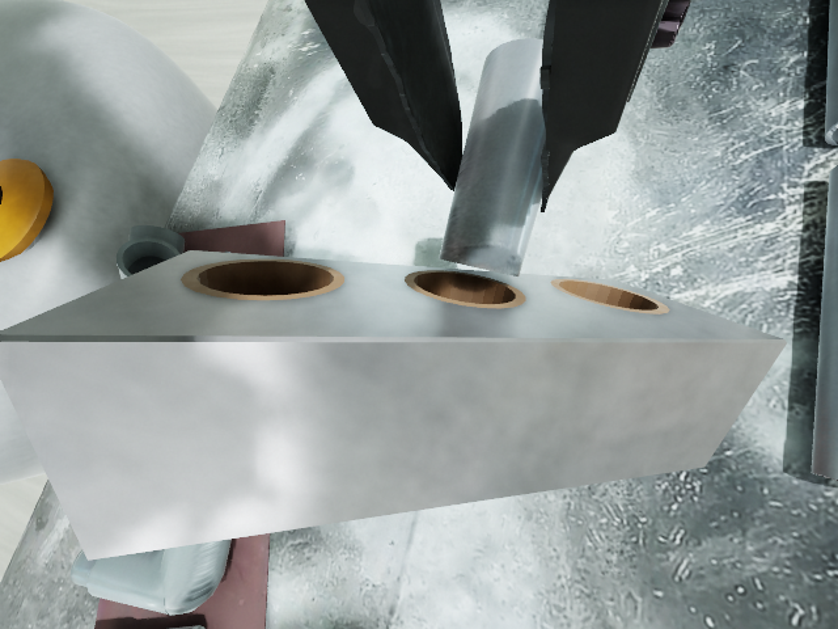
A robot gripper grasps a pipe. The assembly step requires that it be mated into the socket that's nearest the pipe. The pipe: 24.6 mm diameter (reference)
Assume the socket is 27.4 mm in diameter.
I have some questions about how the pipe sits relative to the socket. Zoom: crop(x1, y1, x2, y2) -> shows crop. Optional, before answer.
crop(190, 0, 660, 470)
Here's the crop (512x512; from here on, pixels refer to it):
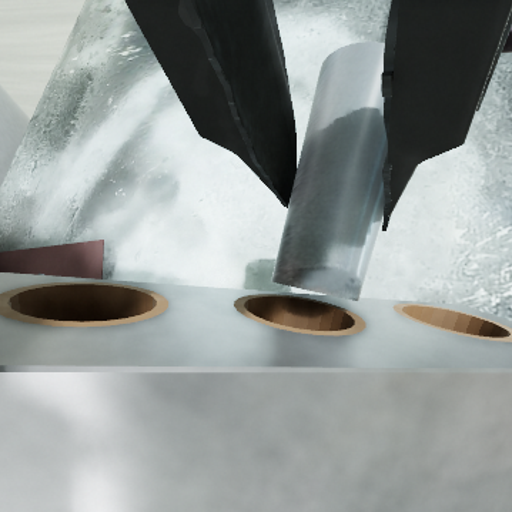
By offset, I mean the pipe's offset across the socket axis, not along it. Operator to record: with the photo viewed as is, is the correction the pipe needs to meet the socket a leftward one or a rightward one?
Leftward
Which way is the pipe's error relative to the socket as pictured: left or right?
Right
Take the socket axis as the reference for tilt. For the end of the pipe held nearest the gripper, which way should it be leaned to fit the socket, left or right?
left
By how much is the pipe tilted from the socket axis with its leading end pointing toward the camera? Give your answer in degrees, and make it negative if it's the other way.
+10
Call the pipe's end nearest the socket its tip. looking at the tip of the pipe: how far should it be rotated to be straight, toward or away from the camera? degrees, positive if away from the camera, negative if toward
+10°
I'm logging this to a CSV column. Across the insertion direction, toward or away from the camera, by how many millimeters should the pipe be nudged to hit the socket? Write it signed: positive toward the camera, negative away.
13.3
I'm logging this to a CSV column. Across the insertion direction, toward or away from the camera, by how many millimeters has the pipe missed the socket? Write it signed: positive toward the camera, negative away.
-13.3
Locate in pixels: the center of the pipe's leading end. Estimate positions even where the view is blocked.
(313, 291)
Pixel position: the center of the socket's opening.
(298, 311)
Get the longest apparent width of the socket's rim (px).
112
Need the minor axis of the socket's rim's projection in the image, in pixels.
30
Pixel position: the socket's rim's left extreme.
(245, 301)
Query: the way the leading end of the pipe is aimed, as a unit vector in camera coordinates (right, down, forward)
[-0.22, 0.95, 0.21]
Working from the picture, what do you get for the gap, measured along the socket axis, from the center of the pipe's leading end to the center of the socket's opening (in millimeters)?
2.9
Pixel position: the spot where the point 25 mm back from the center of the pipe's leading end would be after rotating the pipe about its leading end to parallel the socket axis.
(333, 194)
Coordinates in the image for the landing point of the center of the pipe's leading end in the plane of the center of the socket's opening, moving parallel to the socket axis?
(311, 301)
